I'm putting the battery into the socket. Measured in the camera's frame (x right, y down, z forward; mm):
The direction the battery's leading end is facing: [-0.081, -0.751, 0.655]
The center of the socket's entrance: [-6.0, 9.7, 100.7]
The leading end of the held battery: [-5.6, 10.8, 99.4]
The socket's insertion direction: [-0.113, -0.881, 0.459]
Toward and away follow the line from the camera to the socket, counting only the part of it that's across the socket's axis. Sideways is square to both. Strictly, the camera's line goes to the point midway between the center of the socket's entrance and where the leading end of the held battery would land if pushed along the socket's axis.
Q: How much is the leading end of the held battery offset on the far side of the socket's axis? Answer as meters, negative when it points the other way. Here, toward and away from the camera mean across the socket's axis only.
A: -0.0006

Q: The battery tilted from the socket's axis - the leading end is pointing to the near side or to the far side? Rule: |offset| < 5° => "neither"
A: Far side

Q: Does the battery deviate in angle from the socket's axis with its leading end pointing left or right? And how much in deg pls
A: 2° right
